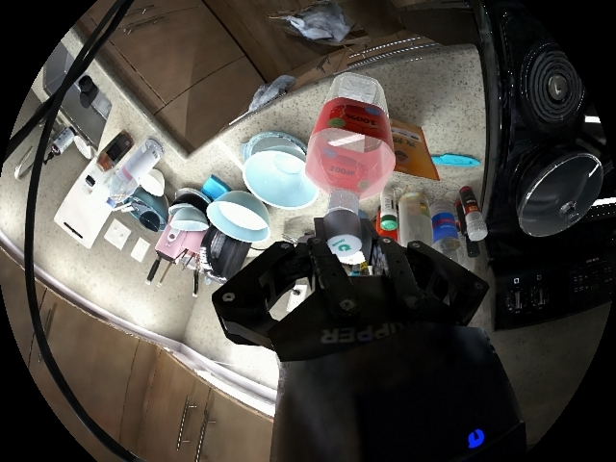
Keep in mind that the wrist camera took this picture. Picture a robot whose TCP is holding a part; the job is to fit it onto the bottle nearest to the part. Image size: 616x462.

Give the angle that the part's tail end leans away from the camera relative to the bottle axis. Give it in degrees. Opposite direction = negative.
-8
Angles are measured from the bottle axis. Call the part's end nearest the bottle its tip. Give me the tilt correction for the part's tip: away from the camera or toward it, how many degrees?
Toward the camera, 8°
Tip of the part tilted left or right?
Left
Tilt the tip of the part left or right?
Right
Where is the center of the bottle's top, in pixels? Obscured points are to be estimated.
[341, 217]
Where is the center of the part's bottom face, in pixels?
[340, 224]
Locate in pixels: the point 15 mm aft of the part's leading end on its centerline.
[342, 238]
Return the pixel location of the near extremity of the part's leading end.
[341, 209]
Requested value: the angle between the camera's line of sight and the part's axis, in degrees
48
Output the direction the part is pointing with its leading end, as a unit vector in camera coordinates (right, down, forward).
[0.00, -0.75, 0.66]
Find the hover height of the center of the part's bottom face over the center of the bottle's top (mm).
7.3
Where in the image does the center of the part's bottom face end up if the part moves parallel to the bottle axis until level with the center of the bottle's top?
[341, 216]
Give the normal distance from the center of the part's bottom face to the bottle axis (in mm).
0.1
